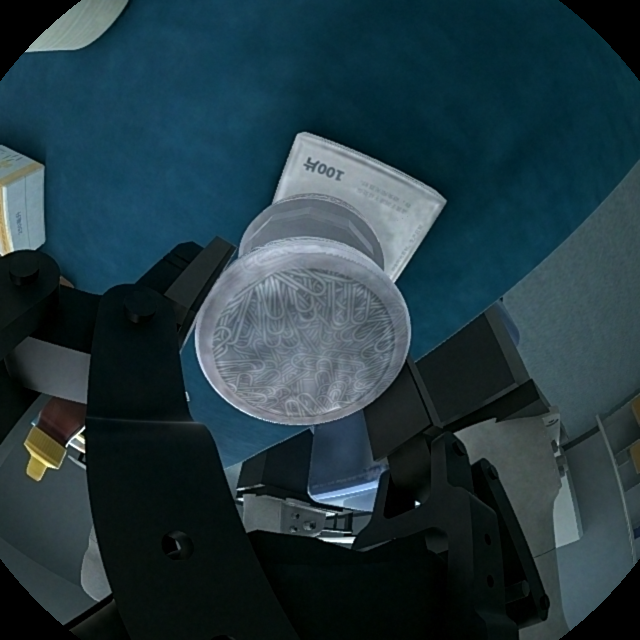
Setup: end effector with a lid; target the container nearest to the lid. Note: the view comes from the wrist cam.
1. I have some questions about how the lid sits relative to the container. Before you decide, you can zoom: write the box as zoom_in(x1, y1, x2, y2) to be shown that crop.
zoom_in(110, 170, 450, 510)
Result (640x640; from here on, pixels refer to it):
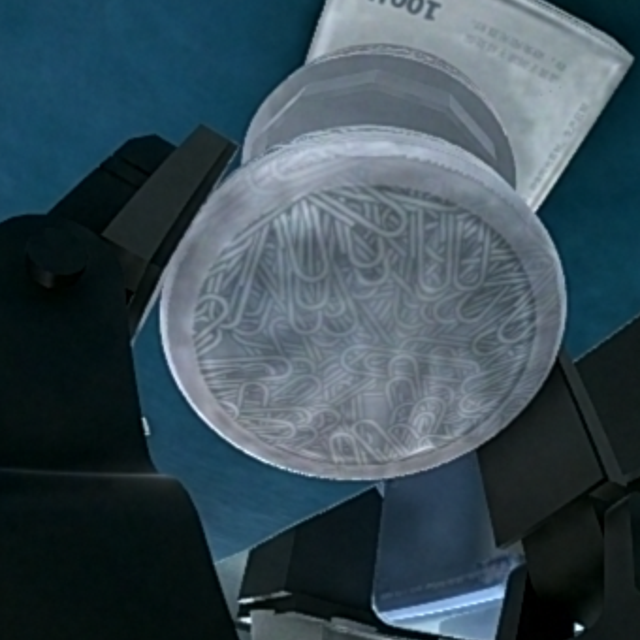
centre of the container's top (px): [370, 209]
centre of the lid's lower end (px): [363, 315]
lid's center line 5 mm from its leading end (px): [365, 333]
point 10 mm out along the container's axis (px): [363, 237]
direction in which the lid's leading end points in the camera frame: [-0.11, -0.50, 0.86]
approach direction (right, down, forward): [0.09, -0.66, 0.75]
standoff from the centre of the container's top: 31.0 mm
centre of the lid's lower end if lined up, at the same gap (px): [345, 314]
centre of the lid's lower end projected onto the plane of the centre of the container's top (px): [384, 210]
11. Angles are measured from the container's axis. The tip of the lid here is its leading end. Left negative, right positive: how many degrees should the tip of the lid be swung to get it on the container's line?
9°
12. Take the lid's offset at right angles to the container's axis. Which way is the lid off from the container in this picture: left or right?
right
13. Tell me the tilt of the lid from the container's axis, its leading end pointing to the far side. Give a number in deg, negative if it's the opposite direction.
13
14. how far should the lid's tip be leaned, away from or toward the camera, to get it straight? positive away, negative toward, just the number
-13°
